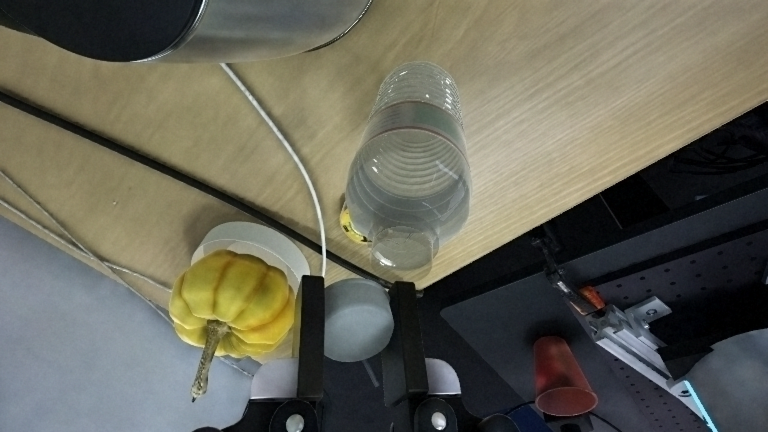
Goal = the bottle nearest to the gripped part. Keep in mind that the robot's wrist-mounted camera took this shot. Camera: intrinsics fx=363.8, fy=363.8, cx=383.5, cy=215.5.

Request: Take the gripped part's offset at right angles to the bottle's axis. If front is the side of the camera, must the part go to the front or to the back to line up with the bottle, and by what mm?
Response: To the front, 6 mm.
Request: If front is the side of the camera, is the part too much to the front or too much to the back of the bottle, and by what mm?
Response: Too much to the back, 6 mm.
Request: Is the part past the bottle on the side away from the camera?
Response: Yes
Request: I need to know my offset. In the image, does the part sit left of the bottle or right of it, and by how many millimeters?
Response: Left of it, 16 mm
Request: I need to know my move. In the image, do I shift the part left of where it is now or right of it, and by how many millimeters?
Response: Right of it, 16 mm
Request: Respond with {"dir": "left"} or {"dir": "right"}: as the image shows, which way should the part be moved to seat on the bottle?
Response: {"dir": "right"}
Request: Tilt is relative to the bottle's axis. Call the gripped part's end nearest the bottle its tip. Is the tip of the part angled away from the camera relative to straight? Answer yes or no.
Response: yes
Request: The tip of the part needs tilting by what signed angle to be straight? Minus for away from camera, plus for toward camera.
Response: +10°
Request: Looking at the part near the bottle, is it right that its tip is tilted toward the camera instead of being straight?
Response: No
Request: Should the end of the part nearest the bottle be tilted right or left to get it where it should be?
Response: right
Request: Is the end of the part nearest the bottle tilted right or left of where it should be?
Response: left
